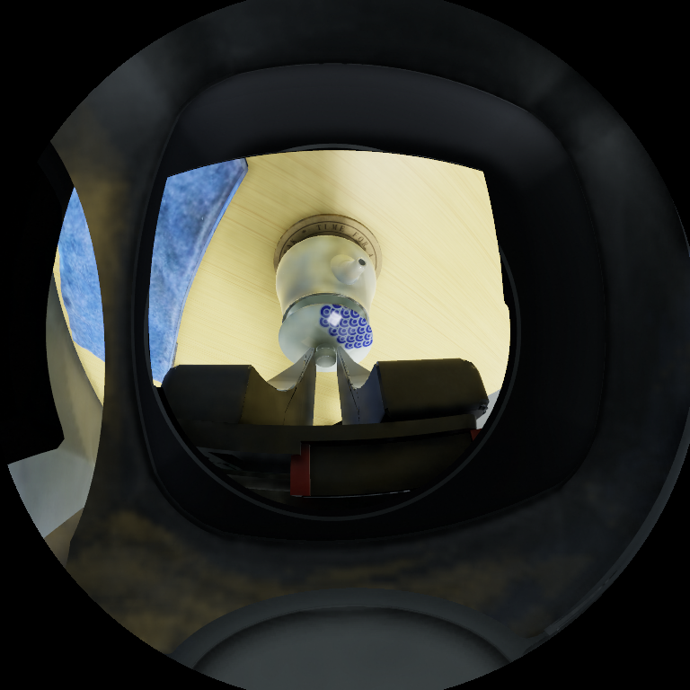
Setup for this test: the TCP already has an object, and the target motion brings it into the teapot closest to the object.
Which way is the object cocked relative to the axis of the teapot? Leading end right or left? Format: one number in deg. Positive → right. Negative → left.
1
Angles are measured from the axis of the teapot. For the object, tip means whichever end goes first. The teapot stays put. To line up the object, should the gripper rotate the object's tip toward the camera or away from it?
Rotate the tip 6° toward the camera.
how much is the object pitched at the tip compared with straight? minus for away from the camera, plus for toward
-6°
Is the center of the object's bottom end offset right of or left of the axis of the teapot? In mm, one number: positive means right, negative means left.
-0.1
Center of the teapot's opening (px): (325, 327)
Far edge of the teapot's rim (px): (326, 351)
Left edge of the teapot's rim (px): (284, 327)
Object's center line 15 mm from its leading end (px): (325, 346)
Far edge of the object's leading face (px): (325, 355)
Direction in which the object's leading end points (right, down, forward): [-0.05, -0.72, 0.69]
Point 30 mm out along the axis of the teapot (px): (326, 362)
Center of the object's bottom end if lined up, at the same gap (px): (325, 331)
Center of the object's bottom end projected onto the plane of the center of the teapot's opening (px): (325, 327)
